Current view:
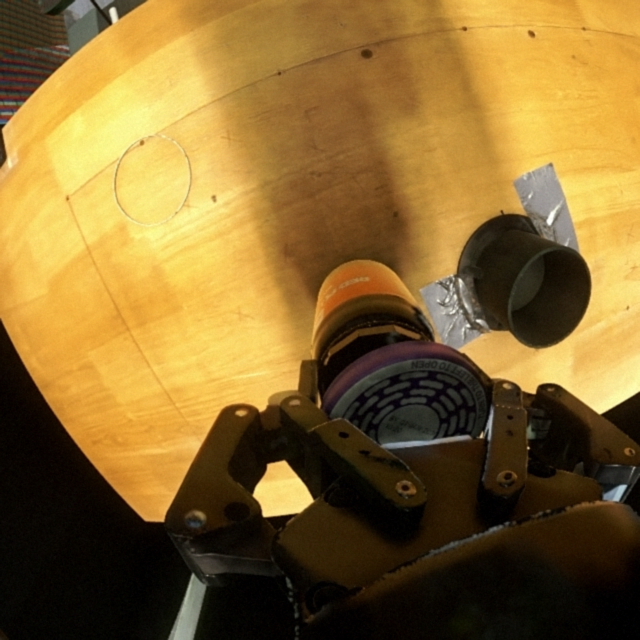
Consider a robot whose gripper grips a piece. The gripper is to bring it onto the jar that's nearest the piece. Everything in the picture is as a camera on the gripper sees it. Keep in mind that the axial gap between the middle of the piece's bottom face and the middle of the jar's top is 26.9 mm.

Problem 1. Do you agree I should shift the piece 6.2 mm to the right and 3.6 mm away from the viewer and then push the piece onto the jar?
No. That move goes the wrong way. Tilt the piece's back end 3° to the left, pivoting on its leading end. Shift the piece 6.2 mm to the left and 3.6 mm away from the viewer. Then slide it straight on.
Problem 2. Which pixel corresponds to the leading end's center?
(404, 417)
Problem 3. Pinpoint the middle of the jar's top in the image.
(382, 390)
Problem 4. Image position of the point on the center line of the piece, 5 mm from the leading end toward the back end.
(407, 425)
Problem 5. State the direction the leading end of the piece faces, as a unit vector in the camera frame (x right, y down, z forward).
[-0.01, -0.37, 0.93]
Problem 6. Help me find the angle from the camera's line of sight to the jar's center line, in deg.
35
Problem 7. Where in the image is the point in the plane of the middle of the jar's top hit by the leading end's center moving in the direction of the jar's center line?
(394, 380)
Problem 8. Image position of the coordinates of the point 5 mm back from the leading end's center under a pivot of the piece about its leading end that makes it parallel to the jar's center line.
(406, 425)
